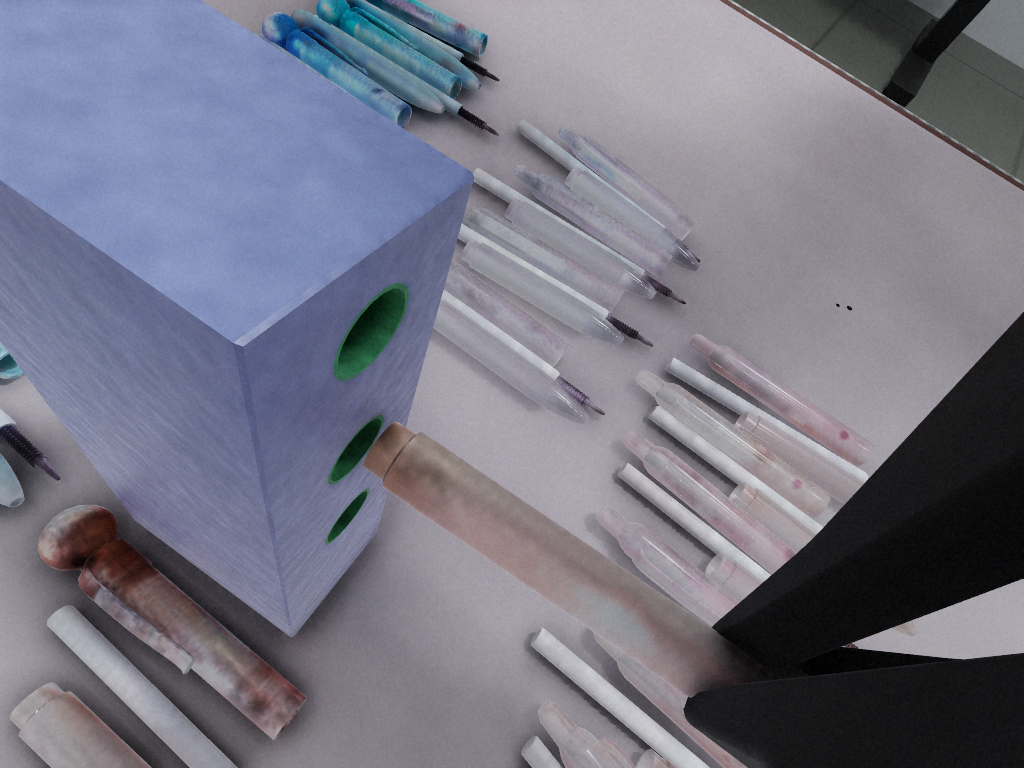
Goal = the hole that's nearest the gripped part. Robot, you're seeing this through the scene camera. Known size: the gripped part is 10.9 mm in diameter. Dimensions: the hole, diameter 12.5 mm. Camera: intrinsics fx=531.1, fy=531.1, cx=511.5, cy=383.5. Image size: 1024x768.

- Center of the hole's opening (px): [357, 449]
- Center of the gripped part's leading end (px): [380, 444]
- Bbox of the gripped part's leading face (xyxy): [363, 421, 397, 467]
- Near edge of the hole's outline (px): [348, 444]
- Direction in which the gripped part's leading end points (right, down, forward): [-0.83, -0.55, 0.06]
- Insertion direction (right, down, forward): [-0.83, -0.55, 0.08]
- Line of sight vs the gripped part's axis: 79°
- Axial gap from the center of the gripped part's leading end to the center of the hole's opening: 2.7 mm
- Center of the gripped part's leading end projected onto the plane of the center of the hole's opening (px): [367, 435]
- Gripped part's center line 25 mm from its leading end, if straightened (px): [504, 530]

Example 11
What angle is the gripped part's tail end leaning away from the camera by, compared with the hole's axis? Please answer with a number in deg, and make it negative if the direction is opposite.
1

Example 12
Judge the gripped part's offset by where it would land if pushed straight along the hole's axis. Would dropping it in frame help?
Yes

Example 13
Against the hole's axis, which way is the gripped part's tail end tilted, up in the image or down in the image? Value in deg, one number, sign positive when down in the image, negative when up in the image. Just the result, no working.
-1

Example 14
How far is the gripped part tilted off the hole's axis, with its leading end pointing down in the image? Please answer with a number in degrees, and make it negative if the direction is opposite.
1
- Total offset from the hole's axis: 2.9 mm
